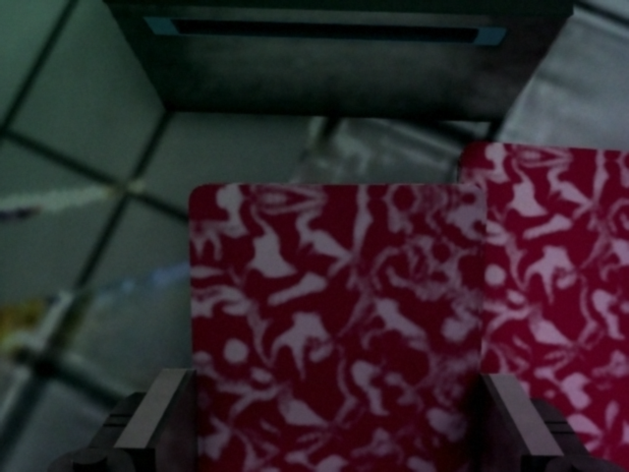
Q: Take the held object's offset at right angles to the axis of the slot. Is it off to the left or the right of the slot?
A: right
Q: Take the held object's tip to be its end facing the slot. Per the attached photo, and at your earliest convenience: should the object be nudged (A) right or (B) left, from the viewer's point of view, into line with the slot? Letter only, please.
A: B
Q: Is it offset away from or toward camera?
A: Away
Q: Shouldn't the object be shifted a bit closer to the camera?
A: Yes
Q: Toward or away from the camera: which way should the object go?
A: Toward the camera
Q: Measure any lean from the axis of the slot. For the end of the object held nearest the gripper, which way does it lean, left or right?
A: right
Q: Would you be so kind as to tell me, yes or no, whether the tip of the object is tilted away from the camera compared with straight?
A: No
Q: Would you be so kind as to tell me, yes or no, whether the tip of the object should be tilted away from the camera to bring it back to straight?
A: Yes
